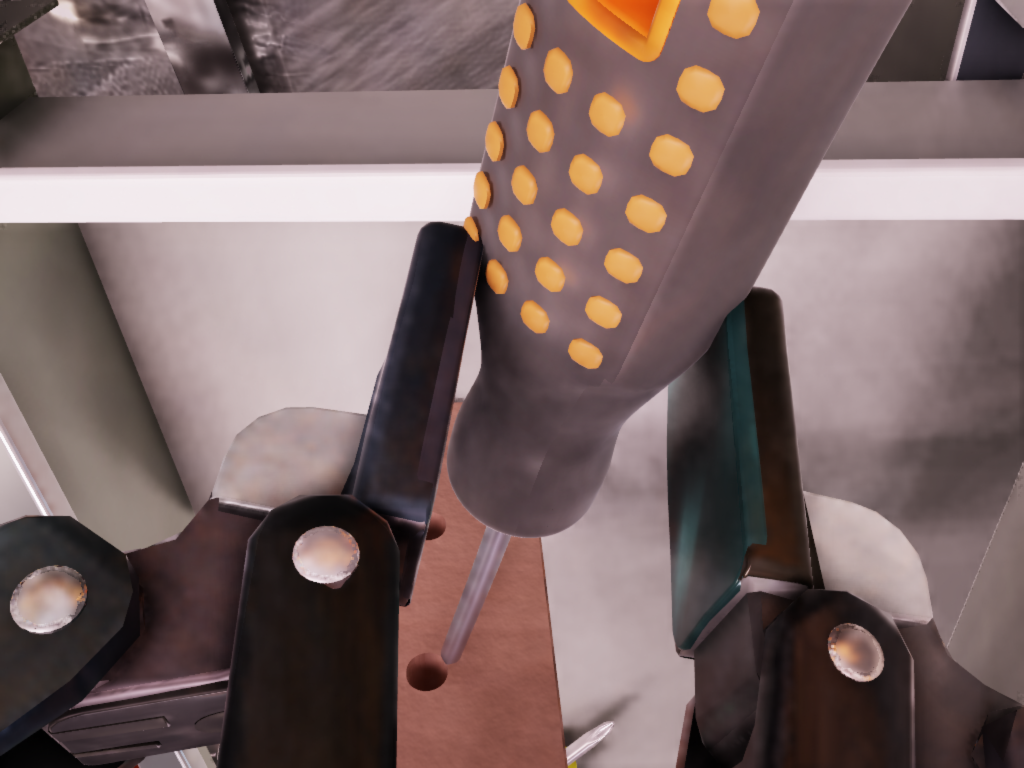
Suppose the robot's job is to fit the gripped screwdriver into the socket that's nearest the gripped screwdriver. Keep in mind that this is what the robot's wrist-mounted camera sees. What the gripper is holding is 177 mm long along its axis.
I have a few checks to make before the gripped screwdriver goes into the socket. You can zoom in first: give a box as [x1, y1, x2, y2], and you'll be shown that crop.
[310, 510, 540, 740]
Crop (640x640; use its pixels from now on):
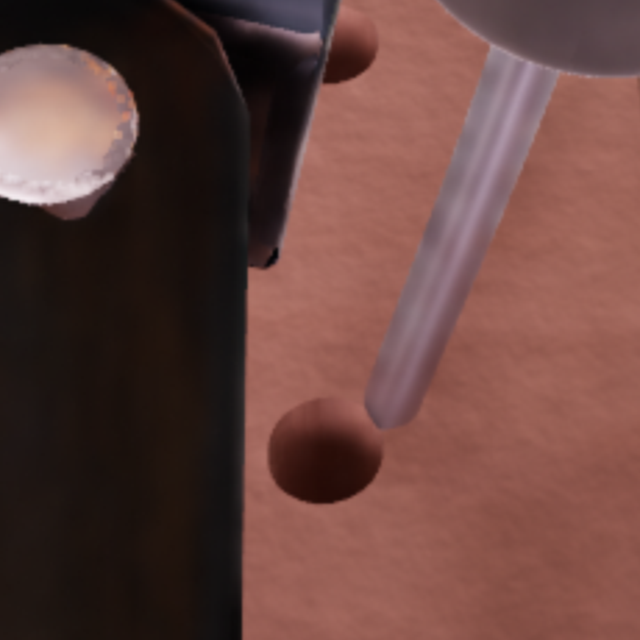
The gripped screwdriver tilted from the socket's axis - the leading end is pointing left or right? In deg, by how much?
Left, 10 deg
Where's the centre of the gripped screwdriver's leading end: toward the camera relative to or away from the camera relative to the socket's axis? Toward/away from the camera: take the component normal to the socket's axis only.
Toward
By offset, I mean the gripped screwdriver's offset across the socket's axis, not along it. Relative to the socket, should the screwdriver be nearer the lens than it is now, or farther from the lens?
Farther
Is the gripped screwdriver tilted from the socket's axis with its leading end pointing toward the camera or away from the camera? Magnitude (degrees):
Away, 13 deg
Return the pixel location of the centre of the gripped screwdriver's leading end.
[383, 421]
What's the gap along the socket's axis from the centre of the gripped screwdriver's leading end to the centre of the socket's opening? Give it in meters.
0.0089 m
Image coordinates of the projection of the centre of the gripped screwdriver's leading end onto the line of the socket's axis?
[319, 383]
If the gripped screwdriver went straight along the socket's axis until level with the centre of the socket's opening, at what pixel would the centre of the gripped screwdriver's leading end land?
[388, 486]
